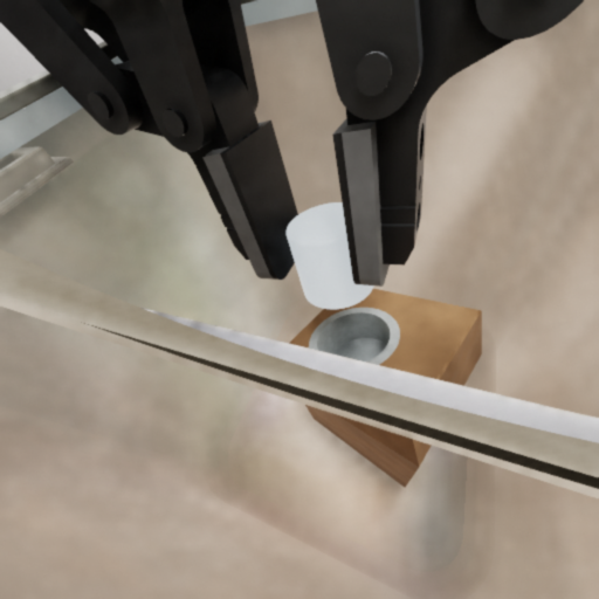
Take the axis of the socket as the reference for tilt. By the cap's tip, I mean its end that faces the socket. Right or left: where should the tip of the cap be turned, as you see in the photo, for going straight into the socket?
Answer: right
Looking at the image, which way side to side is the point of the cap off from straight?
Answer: Left
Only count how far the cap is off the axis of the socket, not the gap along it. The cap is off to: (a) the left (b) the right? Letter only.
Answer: b
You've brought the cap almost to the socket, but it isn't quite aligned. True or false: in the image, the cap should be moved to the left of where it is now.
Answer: True
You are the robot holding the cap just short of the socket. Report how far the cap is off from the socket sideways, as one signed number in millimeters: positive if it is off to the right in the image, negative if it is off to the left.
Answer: +1.1 mm
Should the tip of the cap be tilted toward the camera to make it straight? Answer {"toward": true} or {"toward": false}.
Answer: {"toward": true}
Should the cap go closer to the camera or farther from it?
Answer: Closer
